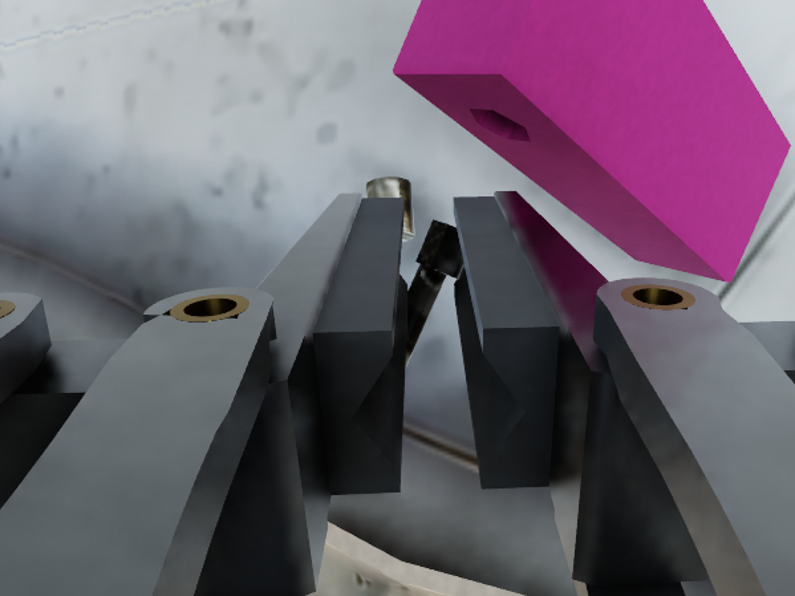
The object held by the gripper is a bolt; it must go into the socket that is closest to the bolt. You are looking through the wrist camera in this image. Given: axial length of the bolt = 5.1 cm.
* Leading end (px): (455, 228)
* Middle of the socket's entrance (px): (500, 125)
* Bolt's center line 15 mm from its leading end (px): (423, 302)
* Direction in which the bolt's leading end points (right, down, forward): [0.40, -0.91, -0.08]
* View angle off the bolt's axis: 84.6°
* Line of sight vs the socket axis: 72.8°
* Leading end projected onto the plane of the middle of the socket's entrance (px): (497, 127)
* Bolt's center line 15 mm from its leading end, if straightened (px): (423, 302)
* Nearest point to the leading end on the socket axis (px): (457, 228)
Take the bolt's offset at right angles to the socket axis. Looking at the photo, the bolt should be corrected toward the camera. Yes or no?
Yes
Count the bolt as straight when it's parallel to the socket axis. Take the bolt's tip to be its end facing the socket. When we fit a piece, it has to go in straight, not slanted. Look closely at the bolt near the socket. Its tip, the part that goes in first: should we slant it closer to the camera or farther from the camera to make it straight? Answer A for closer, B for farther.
B
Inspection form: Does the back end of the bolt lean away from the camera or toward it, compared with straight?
The back end leans 2.5° away from the camera.
